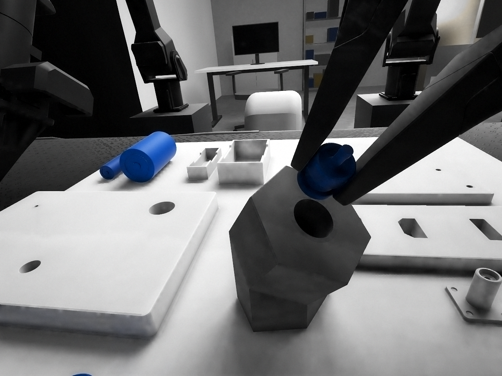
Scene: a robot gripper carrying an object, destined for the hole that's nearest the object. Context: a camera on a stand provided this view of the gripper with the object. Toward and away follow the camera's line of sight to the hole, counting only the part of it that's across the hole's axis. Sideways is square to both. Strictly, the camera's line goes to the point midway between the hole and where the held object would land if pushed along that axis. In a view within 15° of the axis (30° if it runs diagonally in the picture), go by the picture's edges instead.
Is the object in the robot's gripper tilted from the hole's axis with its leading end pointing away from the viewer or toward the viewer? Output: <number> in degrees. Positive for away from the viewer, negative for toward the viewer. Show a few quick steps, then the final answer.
If it were straight, the object would be seen about 50° from end-on
It's seen about 33° from end-on
Its back end leans 50 - 33 = 17° toward the viewer, so its leading end points away from the viewer
=> 17

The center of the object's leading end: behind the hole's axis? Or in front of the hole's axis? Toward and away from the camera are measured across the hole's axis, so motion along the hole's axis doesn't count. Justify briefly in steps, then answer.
Leading end at (316, 180), hole at (313, 217)
Gap along the axis ≈ 7.1 mm
Pushed straight in, it lands at (306, 191)
Its miss has a component of 14.2 px away from the viewer
Scale that way ≈ 1.95 px/mm
Offset = 14.2 / 1.95 = 7.3 mm
=> behind
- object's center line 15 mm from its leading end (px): (336, 161)
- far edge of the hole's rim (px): (323, 206)
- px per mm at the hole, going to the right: 2.9
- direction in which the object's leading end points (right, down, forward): [-0.18, 0.37, 0.91]
